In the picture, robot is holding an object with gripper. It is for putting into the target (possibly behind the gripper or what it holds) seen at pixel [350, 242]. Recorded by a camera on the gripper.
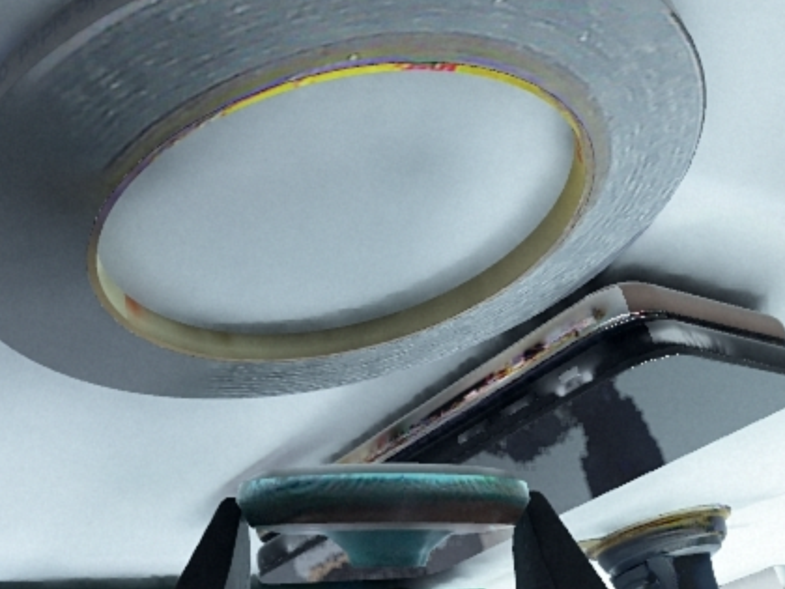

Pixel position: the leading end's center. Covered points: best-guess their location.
x=382, y=471
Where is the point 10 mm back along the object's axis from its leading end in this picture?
x=383, y=540
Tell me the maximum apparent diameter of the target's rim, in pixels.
502
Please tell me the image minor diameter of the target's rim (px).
269
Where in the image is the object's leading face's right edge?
x=519, y=470
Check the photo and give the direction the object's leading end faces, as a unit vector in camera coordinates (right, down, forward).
[-0.01, -0.96, 0.28]
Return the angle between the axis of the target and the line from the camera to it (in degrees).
58
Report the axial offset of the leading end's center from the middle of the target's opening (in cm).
3.52
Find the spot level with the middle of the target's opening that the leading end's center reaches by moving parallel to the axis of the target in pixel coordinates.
x=333, y=276
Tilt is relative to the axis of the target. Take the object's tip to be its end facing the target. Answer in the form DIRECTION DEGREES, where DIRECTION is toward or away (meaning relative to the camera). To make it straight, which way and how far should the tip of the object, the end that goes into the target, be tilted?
away 13
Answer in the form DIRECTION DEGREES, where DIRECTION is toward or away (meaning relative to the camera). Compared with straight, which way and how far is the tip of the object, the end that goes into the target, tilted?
toward 13
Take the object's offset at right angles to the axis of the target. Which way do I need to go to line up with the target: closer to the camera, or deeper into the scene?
Closer to the camera.
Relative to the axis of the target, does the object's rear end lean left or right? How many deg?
14 deg left
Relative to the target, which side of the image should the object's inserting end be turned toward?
Left
